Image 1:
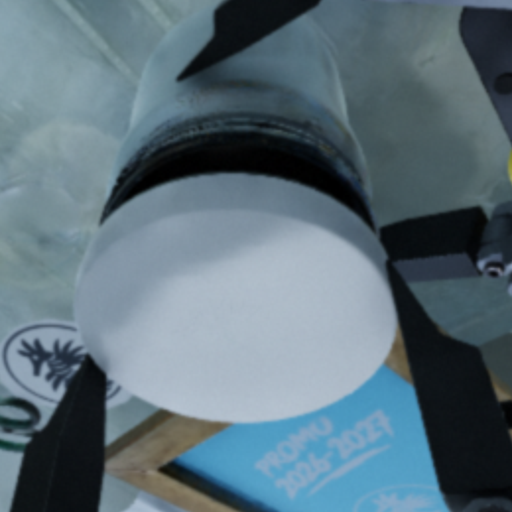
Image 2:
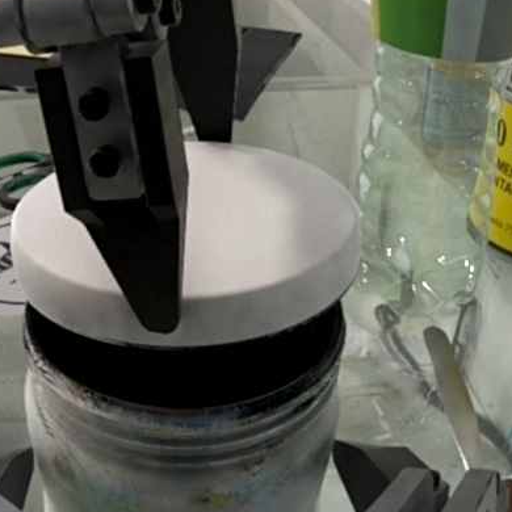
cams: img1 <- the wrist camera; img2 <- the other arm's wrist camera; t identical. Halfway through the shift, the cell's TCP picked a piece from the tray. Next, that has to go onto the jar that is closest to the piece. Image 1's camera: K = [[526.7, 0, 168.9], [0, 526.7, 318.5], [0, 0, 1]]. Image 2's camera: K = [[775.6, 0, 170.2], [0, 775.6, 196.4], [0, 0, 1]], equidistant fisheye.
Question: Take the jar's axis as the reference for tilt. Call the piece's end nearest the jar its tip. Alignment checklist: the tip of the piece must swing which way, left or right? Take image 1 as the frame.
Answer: left

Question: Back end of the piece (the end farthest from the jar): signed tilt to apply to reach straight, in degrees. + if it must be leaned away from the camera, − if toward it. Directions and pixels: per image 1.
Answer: -3°
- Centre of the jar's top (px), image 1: [233, 271]
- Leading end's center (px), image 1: [230, 305]
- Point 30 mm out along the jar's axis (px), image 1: [232, 340]
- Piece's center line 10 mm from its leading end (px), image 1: [229, 331]
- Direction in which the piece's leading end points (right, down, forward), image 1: [0.12, -0.73, 0.68]
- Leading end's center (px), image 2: [186, 248]
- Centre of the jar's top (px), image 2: [184, 300]
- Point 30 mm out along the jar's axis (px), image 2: [184, 200]
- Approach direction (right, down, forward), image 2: [0.00, 0.88, 0.47]
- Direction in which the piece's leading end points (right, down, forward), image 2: [0.03, 0.90, 0.43]
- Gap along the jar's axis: 16.1 mm
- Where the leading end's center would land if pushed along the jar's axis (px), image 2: [185, 299]
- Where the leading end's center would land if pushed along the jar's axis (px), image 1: [231, 270]
